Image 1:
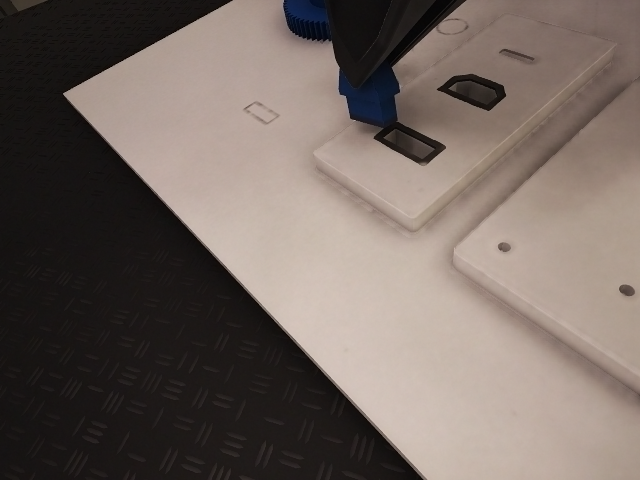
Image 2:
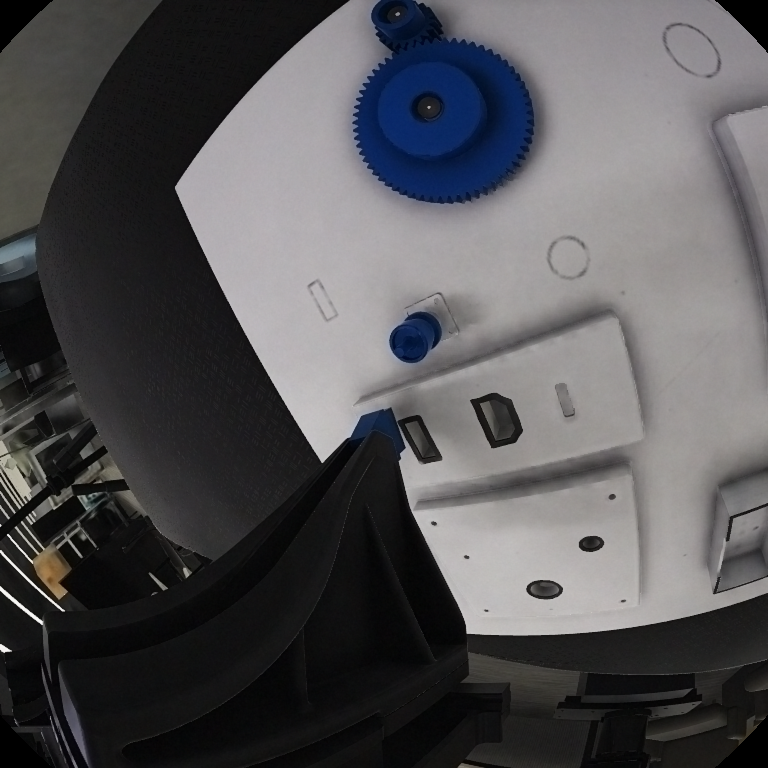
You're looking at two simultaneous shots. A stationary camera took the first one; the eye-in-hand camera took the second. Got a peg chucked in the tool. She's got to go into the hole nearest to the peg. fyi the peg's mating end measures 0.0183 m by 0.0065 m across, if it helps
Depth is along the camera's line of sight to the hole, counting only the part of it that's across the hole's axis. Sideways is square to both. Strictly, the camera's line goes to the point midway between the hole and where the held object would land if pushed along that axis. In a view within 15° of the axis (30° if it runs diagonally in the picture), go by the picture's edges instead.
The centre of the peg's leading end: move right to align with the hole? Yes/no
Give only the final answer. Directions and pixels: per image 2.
Yes
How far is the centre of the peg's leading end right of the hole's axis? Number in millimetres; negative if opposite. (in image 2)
-12.5
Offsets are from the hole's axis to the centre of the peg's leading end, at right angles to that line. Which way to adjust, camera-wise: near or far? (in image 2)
Far.
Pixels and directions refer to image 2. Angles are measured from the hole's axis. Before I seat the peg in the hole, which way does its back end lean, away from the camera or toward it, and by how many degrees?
Toward the camera, by 14 degrees.
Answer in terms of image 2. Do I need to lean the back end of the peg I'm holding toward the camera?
No.
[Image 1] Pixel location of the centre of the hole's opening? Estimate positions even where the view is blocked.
(408, 142)
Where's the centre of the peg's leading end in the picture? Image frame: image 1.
(373, 119)
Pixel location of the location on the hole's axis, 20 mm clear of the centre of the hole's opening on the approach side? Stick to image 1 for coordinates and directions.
(407, 93)
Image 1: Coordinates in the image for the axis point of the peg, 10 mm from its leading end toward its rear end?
(368, 92)
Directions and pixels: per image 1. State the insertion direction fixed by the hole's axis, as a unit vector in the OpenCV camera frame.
[0.18, 0.61, 0.78]
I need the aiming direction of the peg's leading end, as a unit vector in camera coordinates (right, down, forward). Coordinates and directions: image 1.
[0.23, 0.78, 0.58]
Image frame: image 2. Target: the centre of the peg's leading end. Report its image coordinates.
(392, 429)
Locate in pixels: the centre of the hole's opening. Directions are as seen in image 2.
(420, 440)
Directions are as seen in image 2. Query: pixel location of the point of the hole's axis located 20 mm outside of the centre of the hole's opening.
(402, 468)
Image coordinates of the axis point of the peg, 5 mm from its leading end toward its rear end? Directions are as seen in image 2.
(387, 433)
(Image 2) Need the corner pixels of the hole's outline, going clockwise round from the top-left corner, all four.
(403, 424), (417, 420), (436, 456), (422, 459)
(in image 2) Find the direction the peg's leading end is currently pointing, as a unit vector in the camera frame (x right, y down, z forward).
[0.42, -0.18, 0.89]
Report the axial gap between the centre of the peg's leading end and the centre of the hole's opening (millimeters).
7.4
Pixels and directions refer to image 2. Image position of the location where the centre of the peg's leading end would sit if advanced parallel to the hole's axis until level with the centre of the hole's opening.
(398, 420)
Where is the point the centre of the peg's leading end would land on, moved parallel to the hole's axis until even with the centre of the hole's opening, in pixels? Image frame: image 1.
(375, 136)
